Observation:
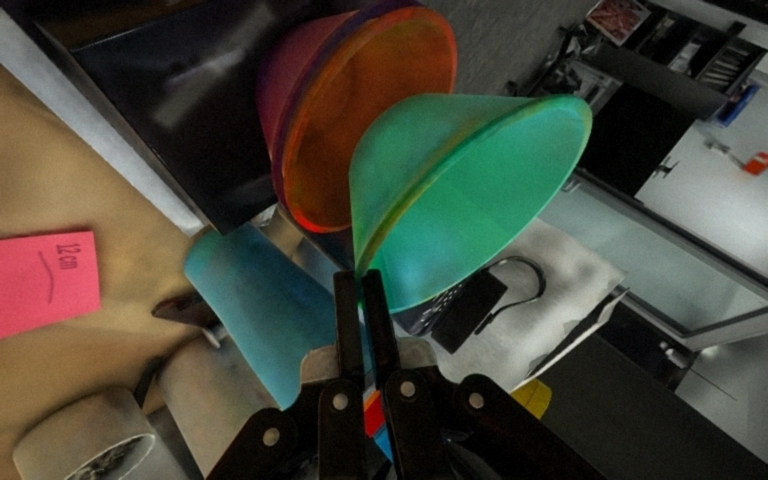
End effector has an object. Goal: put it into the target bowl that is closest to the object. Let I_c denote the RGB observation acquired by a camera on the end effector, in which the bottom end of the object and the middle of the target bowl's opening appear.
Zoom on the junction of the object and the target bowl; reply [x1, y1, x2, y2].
[170, 0, 530, 360]
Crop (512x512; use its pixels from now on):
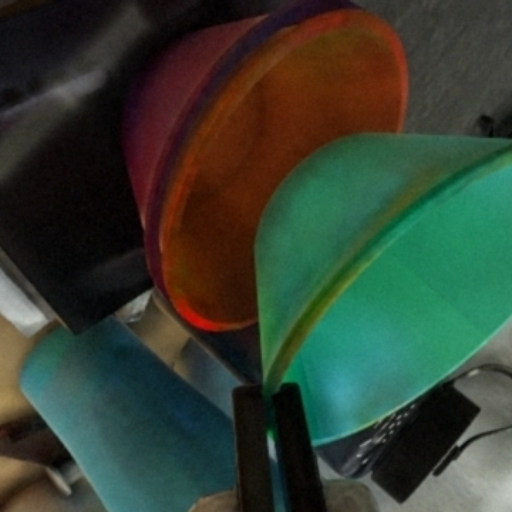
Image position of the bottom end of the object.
[330, 215]
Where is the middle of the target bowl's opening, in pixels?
[301, 200]
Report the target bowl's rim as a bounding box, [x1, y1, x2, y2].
[177, 28, 400, 322]
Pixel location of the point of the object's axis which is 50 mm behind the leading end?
[420, 311]
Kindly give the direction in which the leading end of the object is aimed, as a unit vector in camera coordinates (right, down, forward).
[-0.54, -0.71, 0.45]
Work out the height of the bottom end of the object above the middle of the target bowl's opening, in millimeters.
13.3 mm
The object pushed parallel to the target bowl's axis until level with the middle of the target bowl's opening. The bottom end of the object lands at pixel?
[303, 196]
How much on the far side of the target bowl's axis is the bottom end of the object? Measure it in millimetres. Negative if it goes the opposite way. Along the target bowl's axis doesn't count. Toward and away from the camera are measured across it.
-0.2
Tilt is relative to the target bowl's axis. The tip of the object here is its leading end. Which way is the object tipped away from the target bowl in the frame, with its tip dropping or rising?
rising
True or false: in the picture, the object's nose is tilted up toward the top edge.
True
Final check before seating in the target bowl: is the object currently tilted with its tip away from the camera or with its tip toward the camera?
It is tilted with its tip 11° away from the camera.
